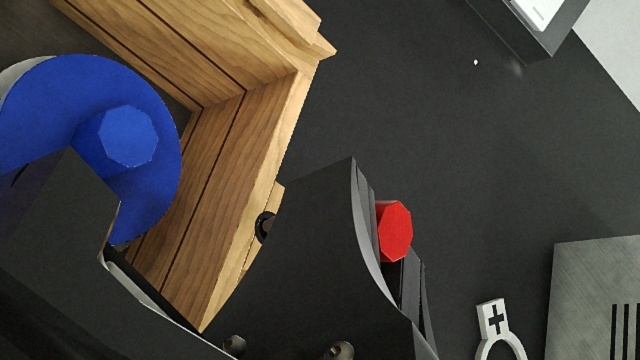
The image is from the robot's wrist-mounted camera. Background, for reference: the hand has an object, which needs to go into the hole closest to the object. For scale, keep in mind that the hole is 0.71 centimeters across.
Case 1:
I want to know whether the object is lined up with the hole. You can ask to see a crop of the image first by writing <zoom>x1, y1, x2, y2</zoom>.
<zoom>220, 170, 320, 270</zoom>
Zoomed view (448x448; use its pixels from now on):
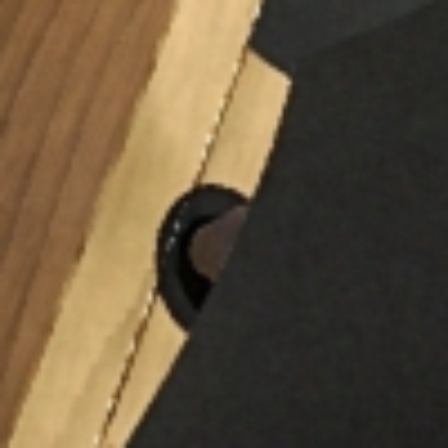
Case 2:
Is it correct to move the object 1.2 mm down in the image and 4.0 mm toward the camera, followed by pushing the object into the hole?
Not yet. That move goes the wrong way. Swing the object's back end 9° up in the image and 2° toward the camera, pivoting on its leading end. Shift the object 1.2 mm down in the image and 4.0 mm away from the camera. Then slide it straight in.
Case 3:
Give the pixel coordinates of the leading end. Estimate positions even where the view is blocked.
(204, 249)
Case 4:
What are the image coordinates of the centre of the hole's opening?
(219, 266)
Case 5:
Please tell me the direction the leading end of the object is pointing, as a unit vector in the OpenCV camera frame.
[-0.75, 0.01, 0.67]
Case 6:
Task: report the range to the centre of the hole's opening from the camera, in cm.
20.3 cm
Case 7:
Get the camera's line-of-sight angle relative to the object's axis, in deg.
44°
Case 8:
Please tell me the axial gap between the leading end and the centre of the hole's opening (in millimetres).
3.4 mm
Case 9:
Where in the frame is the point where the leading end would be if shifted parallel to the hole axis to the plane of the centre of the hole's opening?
(170, 255)
